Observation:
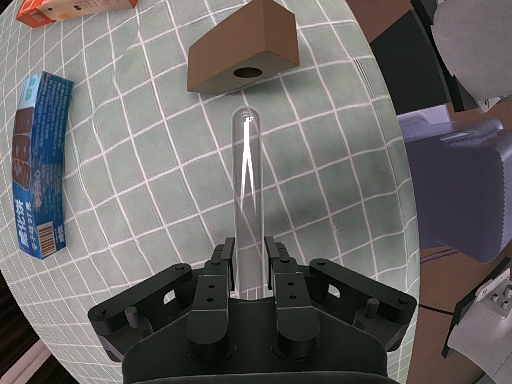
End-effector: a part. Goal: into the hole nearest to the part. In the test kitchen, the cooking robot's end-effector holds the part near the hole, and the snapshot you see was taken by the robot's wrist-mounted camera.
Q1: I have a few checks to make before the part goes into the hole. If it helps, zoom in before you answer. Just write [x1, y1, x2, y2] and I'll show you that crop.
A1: [140, 0, 350, 210]
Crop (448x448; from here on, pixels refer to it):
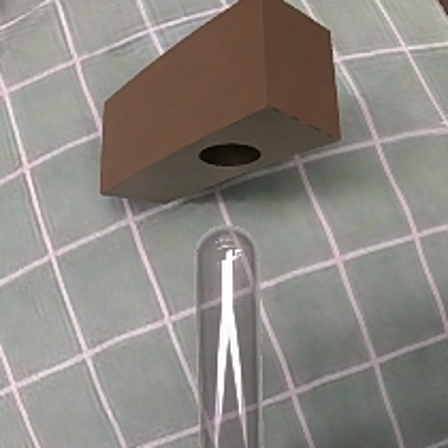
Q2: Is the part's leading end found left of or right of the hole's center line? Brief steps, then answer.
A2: Leading end at (225, 226), hole at (230, 155)
Gap along the axis ≈ 25.3 mm
Pushed straight in, it lands at (224, 150)
Its miss has a component of 5.5 px left
Scale that way ≈ 3.18 px/mm
Offset = 5.5 / 3.18 = 1.7 mm
So: Left
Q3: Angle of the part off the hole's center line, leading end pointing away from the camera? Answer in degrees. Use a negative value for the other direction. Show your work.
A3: If it were straight, the part would be seen about 76° from end-on
It's seen about 76° from end-on
Its tail end leans 76 - 76 = 0°
So: 0
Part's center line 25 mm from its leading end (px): (227, 307)
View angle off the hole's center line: 68°
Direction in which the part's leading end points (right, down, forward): [-0.02, -0.99, -0.15]
